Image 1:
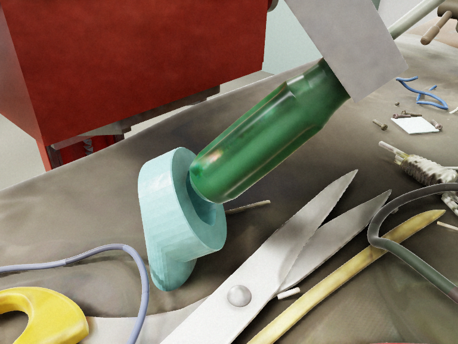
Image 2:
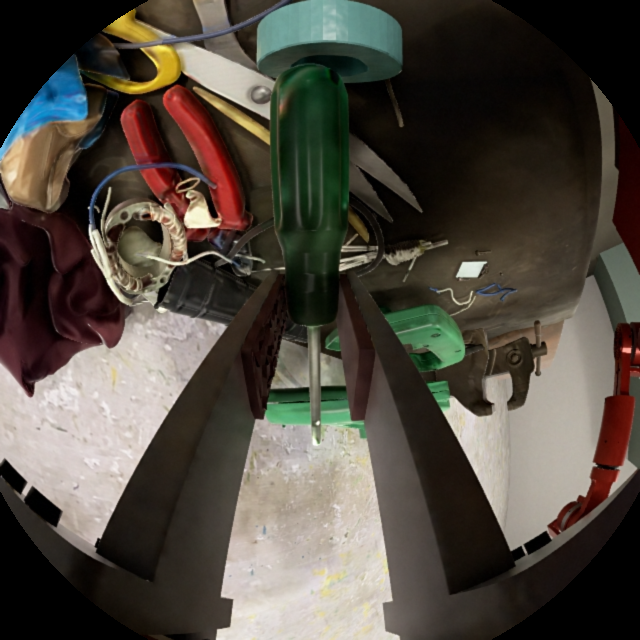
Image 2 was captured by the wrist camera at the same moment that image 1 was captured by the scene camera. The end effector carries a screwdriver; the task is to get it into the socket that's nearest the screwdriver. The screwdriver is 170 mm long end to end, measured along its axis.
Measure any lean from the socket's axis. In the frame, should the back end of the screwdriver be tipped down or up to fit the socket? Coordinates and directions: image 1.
down

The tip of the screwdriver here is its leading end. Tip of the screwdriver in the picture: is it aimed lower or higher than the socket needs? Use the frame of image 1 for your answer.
lower

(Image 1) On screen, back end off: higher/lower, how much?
Higher, 15°

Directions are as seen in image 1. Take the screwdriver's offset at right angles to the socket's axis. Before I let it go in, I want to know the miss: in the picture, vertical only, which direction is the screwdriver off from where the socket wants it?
Up

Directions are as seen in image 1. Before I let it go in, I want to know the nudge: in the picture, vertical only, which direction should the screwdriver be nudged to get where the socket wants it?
Down

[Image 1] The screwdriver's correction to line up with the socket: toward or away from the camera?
Away

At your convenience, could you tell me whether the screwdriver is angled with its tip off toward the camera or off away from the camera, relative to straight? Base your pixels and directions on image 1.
Away
